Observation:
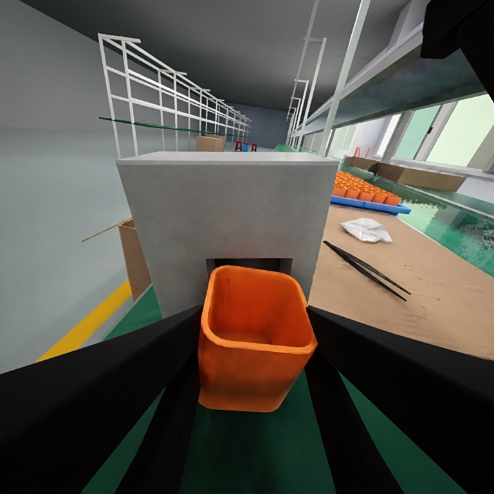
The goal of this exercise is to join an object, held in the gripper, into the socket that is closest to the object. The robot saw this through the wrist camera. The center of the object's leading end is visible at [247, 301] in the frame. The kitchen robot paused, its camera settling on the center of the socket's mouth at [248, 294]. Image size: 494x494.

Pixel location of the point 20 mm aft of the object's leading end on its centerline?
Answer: [248, 346]
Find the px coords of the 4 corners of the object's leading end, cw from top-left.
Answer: [221, 263], [289, 273], [267, 331], [211, 325]
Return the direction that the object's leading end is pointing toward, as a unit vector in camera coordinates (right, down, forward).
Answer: [-0.02, -0.49, 0.87]
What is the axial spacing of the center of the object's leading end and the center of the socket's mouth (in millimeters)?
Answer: 2.3
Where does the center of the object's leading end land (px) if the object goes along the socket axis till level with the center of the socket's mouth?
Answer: [246, 297]
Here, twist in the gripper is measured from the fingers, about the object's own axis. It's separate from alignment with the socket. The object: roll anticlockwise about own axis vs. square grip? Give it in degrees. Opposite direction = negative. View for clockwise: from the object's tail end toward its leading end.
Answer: -11
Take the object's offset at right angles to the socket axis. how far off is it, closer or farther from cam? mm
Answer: farther, 2.0 mm
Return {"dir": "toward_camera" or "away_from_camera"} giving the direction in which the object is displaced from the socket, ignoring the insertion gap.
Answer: {"dir": "away_from_camera"}
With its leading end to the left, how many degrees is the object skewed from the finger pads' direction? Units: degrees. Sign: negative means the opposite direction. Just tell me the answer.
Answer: +1
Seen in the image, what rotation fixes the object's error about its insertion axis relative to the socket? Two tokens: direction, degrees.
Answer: anticlockwise 11
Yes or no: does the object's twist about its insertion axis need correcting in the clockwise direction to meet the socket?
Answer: No
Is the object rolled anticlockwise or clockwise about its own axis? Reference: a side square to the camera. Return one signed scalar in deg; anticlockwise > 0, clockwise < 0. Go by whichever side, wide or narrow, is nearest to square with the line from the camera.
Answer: -13
